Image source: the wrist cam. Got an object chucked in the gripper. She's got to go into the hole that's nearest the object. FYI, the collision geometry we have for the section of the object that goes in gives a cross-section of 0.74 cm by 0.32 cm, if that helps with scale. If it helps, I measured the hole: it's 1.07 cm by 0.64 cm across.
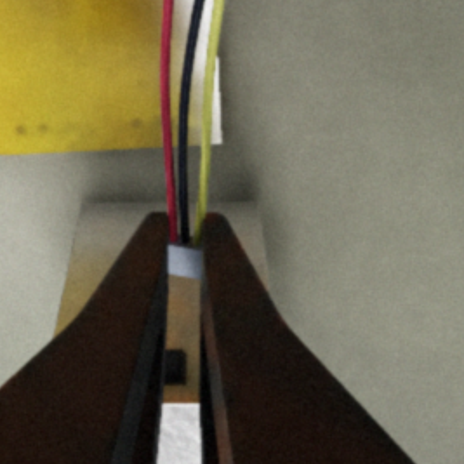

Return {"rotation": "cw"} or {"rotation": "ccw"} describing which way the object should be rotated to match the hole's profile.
{"rotation": "ccw"}
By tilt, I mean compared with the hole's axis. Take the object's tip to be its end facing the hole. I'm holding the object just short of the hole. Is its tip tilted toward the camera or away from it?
Away from the camera.
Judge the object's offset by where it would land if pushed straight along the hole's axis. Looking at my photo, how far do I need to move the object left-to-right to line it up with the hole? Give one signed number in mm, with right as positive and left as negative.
-6.0 mm
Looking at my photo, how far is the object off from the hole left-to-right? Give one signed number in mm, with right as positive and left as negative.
+6.0 mm
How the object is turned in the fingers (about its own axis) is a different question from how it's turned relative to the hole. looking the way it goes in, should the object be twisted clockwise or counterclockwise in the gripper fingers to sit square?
counterclockwise
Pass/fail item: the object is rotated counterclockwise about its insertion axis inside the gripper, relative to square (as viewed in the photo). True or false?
False
